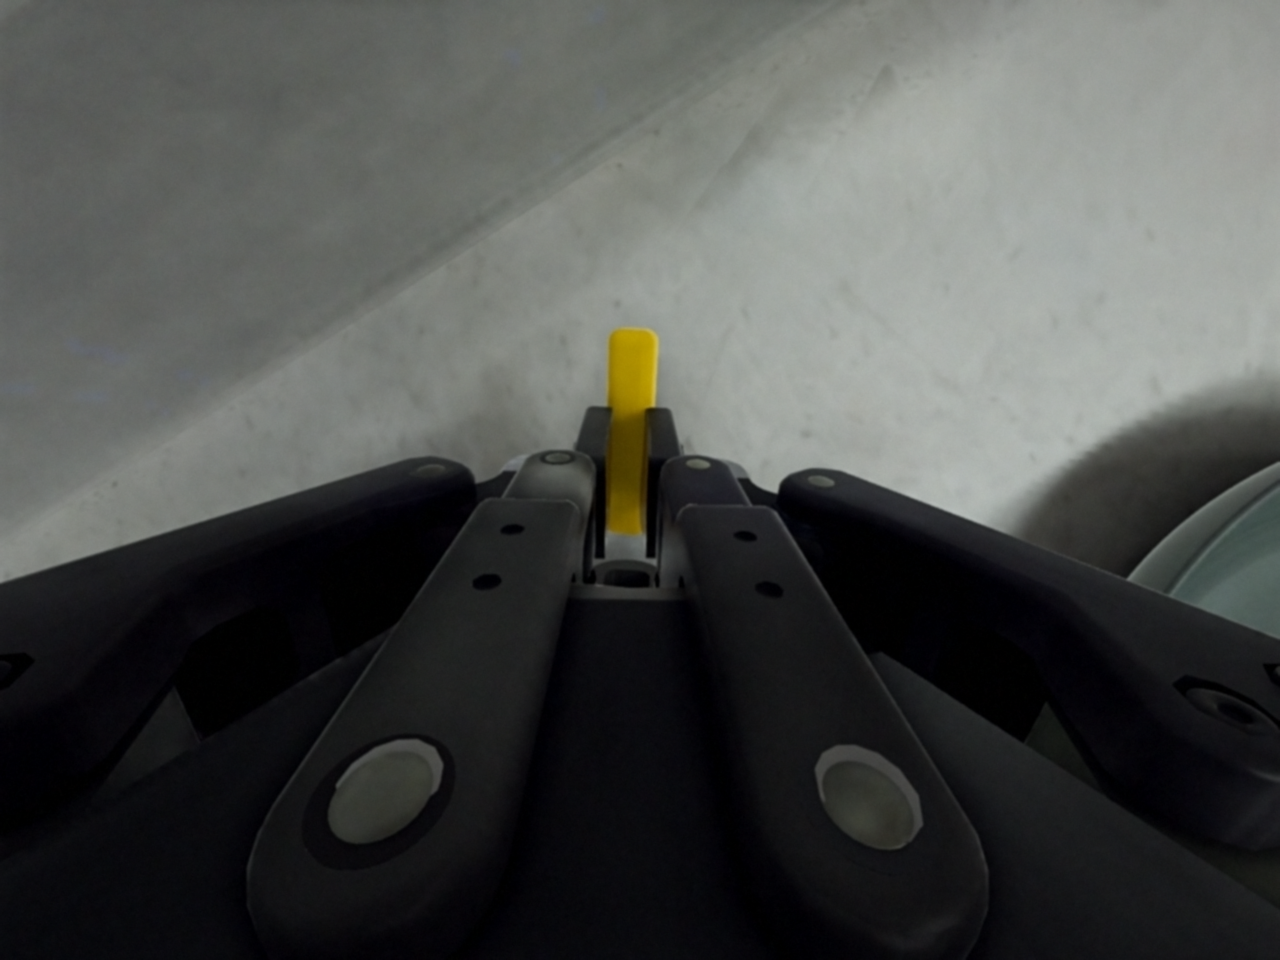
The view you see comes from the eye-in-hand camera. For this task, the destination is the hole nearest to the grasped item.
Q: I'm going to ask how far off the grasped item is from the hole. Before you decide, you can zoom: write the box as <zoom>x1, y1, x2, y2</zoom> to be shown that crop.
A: <zoom>500, 390, 770, 660</zoom>
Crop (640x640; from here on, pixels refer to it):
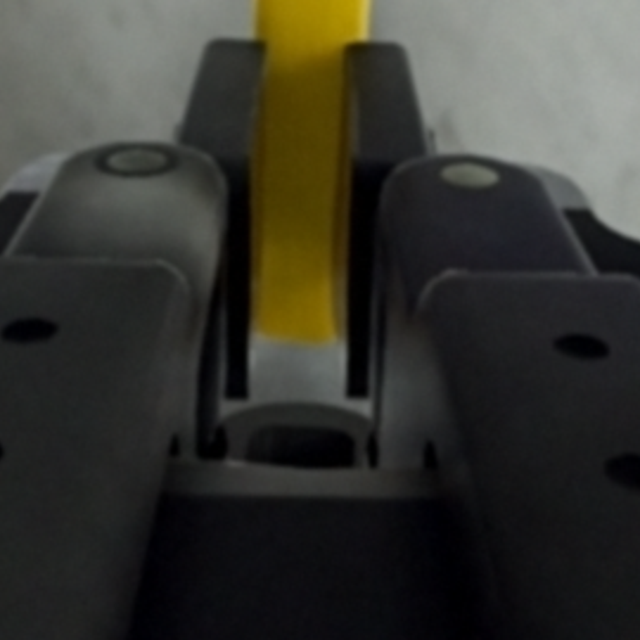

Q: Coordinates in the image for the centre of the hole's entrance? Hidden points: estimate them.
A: [299, 455]

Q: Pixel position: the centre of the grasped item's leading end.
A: [300, 329]

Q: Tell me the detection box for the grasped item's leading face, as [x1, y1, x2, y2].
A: [246, 305, 352, 354]

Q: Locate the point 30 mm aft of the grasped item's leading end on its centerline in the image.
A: [310, 76]

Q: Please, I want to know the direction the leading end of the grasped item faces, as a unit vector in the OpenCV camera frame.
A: [-0.04, 0.94, 0.34]

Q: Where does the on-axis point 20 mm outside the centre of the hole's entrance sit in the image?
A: [305, 305]

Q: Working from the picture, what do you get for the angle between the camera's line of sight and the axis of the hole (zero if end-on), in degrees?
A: 58°

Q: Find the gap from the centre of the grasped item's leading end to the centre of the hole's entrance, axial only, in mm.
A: 16.8 mm

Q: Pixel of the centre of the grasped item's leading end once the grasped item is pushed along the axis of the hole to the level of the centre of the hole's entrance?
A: [296, 454]

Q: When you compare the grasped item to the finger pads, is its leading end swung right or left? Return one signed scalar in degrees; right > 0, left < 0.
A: 0

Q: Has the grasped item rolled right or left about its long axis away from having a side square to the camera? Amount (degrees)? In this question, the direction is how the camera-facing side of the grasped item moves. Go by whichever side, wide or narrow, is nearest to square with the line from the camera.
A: Left, 12°

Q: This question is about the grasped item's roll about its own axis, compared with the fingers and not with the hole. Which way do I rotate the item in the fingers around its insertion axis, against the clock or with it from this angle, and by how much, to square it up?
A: Against the clock, 13°

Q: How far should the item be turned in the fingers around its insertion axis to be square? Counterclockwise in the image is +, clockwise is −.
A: 13°

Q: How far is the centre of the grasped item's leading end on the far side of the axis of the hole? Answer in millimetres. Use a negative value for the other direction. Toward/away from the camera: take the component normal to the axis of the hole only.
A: 0.2

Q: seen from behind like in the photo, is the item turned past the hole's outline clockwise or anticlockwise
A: clockwise

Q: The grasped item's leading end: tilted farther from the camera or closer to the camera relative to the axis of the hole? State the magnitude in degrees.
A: 0°
